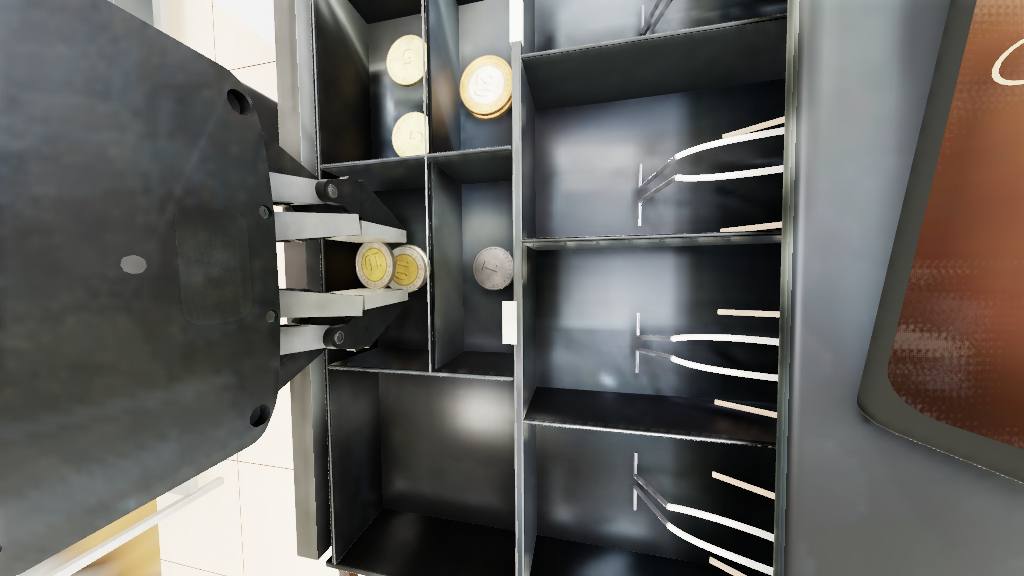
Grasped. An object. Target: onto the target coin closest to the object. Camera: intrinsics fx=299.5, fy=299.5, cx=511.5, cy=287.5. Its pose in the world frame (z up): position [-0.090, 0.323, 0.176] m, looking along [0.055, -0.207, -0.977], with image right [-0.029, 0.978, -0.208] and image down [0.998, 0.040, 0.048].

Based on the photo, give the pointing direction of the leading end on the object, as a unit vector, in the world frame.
[-0.03, 0.17, -0.98]
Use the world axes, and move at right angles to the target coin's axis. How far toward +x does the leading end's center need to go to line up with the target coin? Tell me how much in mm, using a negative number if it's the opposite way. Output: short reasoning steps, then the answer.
Move toward the bottom of the picture ≈ 2.3 mm, along [1.00, 0.00, 0.00]
Move away from the viewer ≈ -8.9 mm, along [0.00, -1.00, 0.00]
x: 2.3 × 1.0 + -8.9 × 0.0 = 2.3 mm
Final answer: 2.3
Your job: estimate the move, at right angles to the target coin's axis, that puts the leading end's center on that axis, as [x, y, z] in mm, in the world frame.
[2.3, 8.9, 0.0]
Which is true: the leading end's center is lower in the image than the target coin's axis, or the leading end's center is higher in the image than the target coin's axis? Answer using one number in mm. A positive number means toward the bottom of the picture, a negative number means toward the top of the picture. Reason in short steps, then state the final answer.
Leading end at [376, 264], target coin at [403, 269]
Gap along the axis ≈ 11.8 mm
Pushed straight on, it lands at [389, 265]
Its miss has a component of 4.0 px toward the top of the picture
Scale that way ≈ 1.74 px/mm
Offset = 4.0 / 1.74 = 2.3 mm
Final answer: -2.3
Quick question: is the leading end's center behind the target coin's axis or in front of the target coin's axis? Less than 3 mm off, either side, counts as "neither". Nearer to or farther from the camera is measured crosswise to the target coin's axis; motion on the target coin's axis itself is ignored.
behind
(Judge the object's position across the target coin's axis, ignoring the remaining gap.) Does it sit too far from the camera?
Yes.
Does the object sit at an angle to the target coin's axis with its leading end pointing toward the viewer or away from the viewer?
toward
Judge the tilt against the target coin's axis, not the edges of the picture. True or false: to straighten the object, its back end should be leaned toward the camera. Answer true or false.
true
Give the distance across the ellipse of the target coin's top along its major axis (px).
47 px
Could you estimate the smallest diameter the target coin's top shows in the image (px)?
42 px
